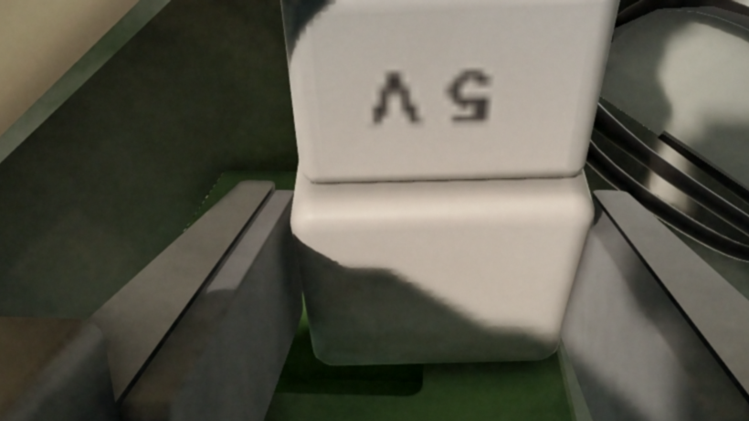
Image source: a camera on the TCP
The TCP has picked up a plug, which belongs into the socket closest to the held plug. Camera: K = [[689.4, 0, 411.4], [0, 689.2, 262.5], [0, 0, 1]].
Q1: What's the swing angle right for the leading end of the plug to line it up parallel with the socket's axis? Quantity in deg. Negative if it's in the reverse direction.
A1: -2
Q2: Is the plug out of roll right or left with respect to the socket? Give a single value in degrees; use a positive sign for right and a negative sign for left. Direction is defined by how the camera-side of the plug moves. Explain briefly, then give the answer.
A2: Across its leading end, its midline runs from x=323, y=305 to x=542, y=300
Matched to the socket, that would run from x=323, y=300 to x=543, y=305
So it's rolled about 3° right
Final answer: 3
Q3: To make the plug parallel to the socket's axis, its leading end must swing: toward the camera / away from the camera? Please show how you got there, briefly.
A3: If it were straight, the plug would be seen about 55° from end-on
It's seen about 39° from end-on
Its tail end leans 55 - 39 = 16° toward the camera, so its leading end points away from the camera
Final answer: toward
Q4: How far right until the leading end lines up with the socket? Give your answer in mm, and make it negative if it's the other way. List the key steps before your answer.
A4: Leading end at x=432, y=303, socket at x=301, y=333
Gap along the axis ≈ 3.9 mm
Pushed straight in, it lands at x=432, y=324
Its miss has a component of 131.0 px right
Scale that way ≈ 6.72 px/mm
Offset = 131.0 / 6.72 = 19.5 mm
Final answer: -19.5
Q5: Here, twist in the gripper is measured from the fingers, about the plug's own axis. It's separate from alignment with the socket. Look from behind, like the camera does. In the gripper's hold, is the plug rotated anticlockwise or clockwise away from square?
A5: It's rotated anticlockwise by 3 degrees.
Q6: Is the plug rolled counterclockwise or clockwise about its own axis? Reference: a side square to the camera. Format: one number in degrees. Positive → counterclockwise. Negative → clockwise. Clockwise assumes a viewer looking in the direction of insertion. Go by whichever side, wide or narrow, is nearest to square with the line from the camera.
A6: 3
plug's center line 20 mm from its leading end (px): x=434, y=203
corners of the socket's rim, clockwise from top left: x=205, y=283, x=427, y=287, x=422, y=396, x=148, y=389
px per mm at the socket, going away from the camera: 4.1
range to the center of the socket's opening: 10.4 cm
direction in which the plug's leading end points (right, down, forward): [0.01, 0.67, 0.74]
